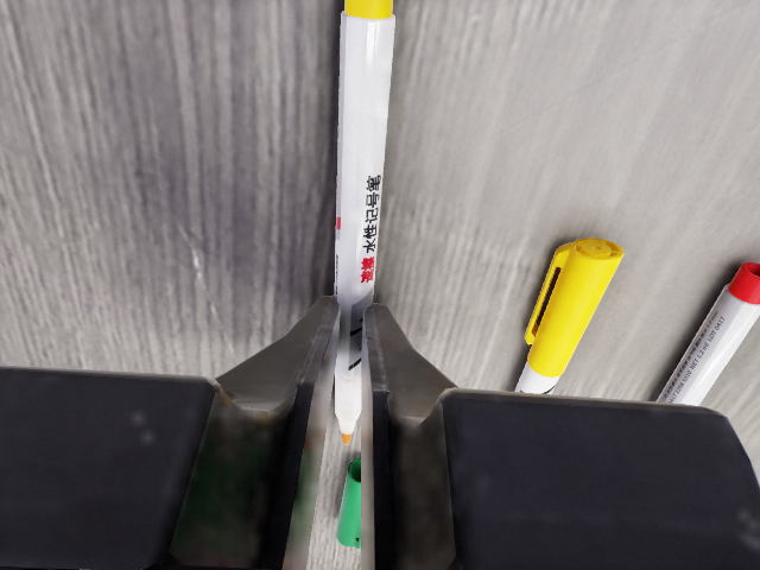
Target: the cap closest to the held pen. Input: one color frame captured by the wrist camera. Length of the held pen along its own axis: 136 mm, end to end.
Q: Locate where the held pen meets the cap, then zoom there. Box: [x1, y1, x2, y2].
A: [280, 380, 420, 520]
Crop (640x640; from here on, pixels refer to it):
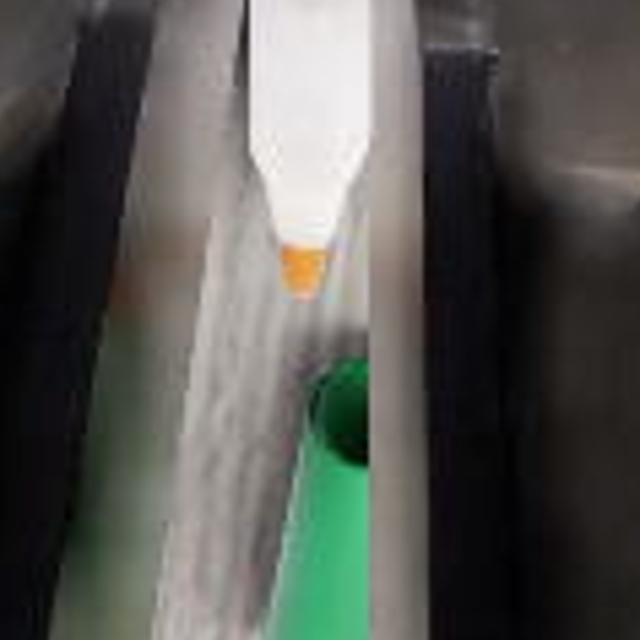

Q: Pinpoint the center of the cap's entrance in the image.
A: [380, 413]

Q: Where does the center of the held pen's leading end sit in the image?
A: [301, 290]

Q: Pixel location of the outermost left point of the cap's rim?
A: [320, 402]

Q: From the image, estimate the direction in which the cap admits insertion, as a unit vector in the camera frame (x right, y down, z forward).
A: [-0.13, 0.80, 0.58]

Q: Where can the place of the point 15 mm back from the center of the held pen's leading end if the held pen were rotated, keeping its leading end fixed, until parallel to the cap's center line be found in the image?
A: [322, 151]

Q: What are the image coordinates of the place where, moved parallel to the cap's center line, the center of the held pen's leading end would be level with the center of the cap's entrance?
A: [283, 408]

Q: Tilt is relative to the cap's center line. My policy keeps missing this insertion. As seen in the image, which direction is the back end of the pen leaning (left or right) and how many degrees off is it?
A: Left, 4 degrees

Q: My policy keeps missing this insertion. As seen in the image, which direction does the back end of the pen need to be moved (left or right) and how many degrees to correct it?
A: Right, 4 degrees

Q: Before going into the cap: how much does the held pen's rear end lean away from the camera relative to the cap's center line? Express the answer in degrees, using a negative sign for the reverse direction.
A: -1

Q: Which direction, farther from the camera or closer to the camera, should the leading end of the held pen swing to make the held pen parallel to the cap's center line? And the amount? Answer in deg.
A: 1° closer

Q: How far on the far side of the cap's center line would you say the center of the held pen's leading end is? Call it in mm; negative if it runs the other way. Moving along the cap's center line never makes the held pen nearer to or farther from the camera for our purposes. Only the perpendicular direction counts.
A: -1

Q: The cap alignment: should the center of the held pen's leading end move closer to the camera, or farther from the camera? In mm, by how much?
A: 1 mm farther
